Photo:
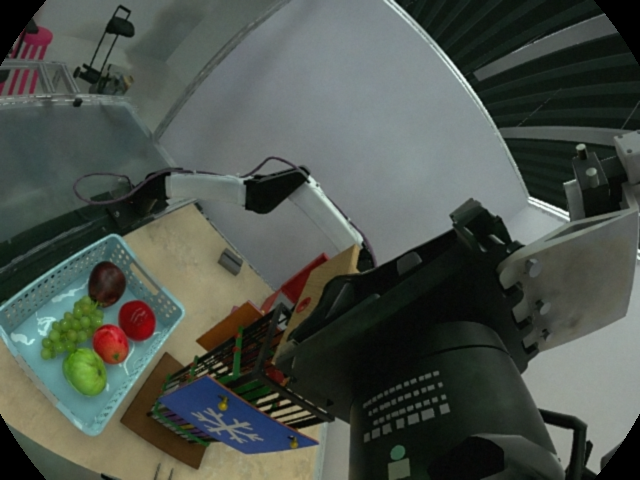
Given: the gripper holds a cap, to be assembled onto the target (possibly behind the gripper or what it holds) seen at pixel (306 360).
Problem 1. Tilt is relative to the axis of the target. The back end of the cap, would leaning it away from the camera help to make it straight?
Yes
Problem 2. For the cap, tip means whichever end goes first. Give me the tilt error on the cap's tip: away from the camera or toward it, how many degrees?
Away from the camera, 10°
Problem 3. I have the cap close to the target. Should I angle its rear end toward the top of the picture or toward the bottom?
Top
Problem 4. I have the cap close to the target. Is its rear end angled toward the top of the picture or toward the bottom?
Bottom
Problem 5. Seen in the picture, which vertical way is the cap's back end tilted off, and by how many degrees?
Down, 7°
